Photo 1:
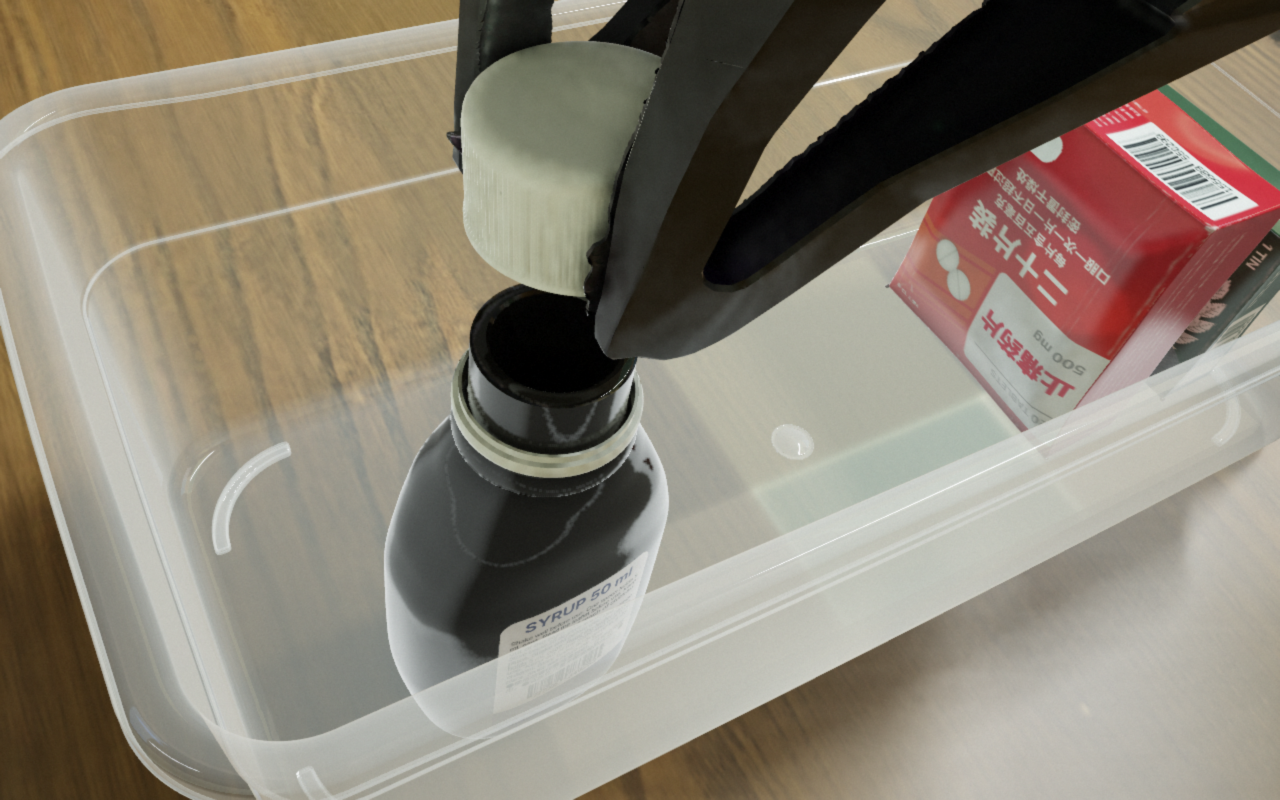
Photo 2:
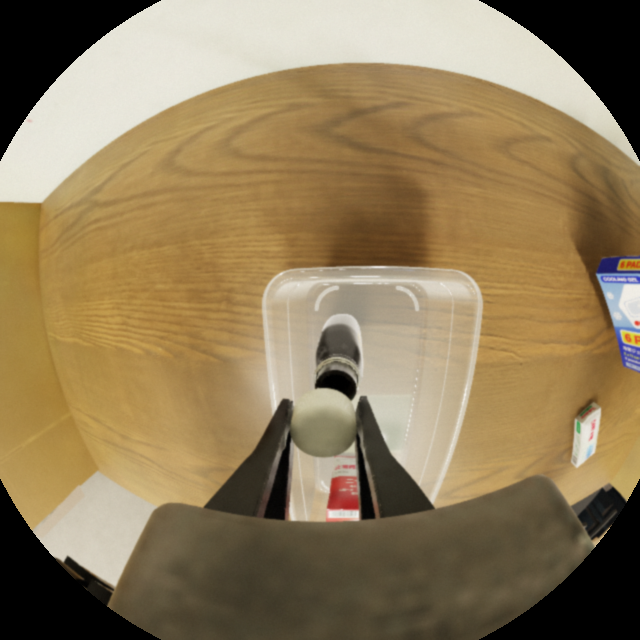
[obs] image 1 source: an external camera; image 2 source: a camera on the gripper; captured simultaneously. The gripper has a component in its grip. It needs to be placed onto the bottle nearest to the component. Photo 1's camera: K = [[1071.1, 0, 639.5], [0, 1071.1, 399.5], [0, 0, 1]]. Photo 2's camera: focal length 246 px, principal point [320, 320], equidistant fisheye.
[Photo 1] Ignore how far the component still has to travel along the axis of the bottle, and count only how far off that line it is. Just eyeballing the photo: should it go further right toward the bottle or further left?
It should go further left.
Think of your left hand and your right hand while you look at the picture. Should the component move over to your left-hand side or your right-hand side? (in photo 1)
It should move over to the left-hand side.
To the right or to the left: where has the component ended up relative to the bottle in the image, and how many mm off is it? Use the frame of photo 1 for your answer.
To the right, 1.7 mm
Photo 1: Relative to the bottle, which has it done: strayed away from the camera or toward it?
toward
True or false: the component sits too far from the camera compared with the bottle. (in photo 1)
False
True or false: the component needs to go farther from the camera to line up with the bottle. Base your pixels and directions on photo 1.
True
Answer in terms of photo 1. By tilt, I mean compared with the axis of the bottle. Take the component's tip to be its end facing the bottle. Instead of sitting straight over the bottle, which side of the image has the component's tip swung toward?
Right
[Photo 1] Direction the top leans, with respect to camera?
Away from the camera.
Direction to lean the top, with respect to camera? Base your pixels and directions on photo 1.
Toward the camera.
